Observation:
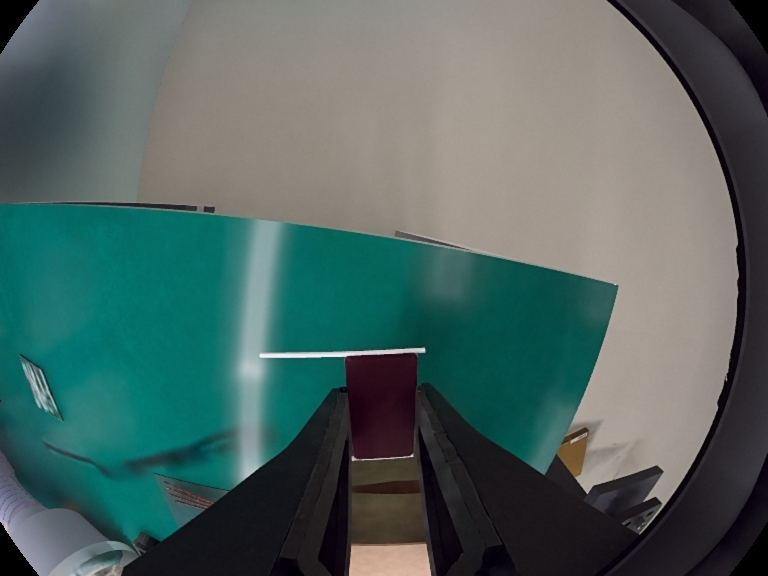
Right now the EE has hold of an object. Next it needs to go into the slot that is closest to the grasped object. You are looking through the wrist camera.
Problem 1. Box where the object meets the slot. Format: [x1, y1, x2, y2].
[180, 256, 500, 576]
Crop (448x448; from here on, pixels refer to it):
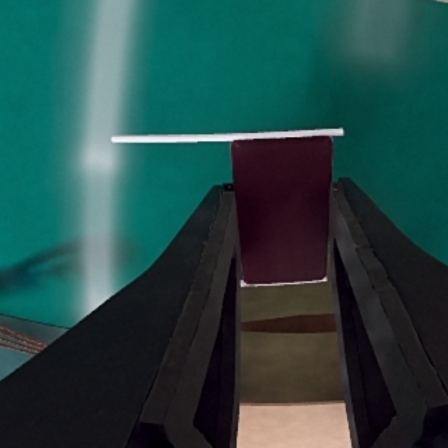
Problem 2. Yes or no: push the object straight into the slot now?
No. Tilt the object's rear end 4° right, pivoting on its leading end. Shift the object 16.4 mm right and 10.9 mm away from the camera. Then slide it straight in.
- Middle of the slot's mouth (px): [296, 324]
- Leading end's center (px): [240, 284]
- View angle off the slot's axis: 41°
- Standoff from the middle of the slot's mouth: 27.5 mm
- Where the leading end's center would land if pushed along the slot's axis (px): [241, 347]
